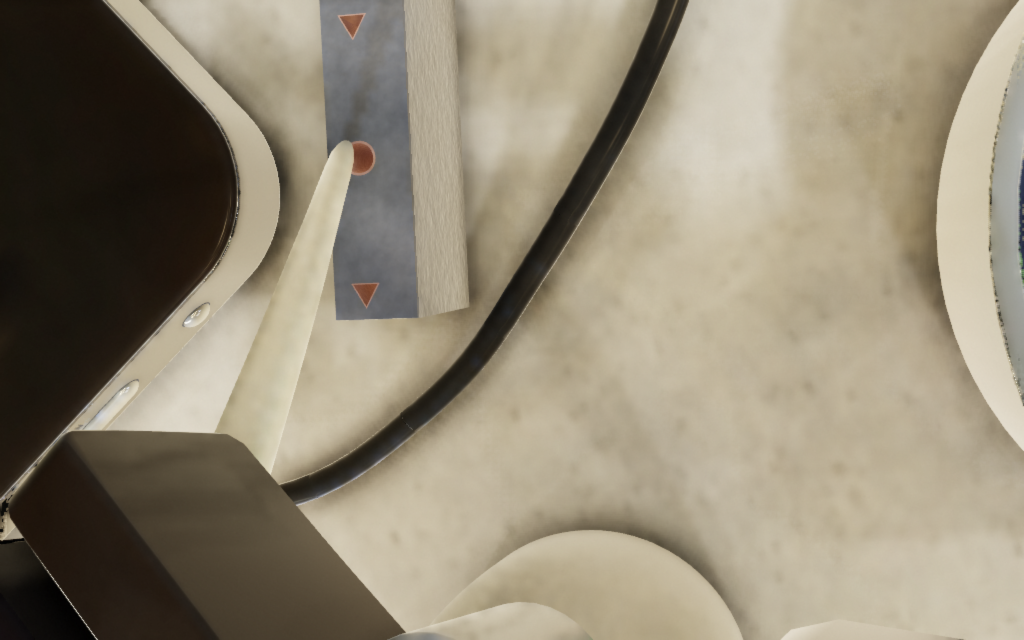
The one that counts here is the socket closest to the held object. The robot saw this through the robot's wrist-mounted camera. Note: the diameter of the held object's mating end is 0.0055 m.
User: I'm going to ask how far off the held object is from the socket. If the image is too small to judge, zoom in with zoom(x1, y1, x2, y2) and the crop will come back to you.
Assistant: zoom(280, 80, 400, 200)
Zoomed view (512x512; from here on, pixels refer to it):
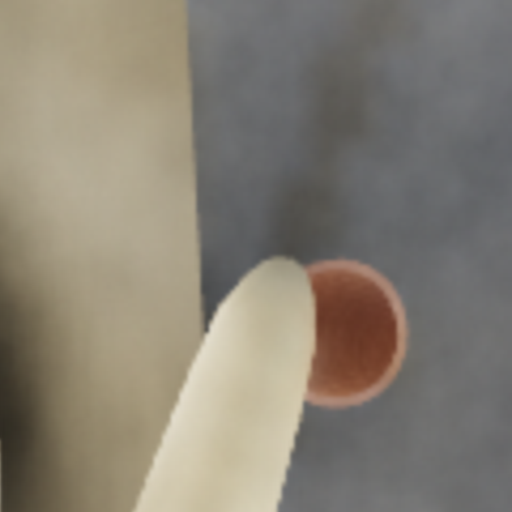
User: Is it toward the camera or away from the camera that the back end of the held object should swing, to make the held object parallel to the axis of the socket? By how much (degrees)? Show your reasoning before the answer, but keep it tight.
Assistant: Leading end at [283, 279]
30 mm back along its center line: [243, 394]
If it were straight, that would be at [72, 227]
The difference has a component of 185.4 px toward the camera
At about 19.99 px/mm, that's 185.4 / 19.99 = 9.3 mm
Its back end leans asin(9.3 / 30) = 18° that way, so its leading end points away from the camera
So: 18° away
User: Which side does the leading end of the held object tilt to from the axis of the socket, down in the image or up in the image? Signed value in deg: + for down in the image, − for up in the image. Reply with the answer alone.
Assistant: -11
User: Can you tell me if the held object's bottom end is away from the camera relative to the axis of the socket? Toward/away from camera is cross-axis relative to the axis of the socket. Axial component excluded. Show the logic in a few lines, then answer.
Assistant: Leading end at [283, 279], socket at [336, 333]
Gap along the axis ≈ 0.9 mm
Pushed straight in, it lands at [288, 280]
Its miss has a component of 58.1 px away from the camera
Scale that way ≈ 17.92 px/mm
Offset = 58.1 / 17.92 = 3.2 mm
So: yes
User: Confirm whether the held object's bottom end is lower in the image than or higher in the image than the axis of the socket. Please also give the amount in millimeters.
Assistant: 2.2 mm higher
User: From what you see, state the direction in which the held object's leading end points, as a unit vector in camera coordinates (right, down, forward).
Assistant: [-0.07, -0.32, 0.94]
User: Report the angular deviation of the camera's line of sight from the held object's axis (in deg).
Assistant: 11
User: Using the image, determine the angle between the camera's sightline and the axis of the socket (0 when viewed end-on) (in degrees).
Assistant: 19
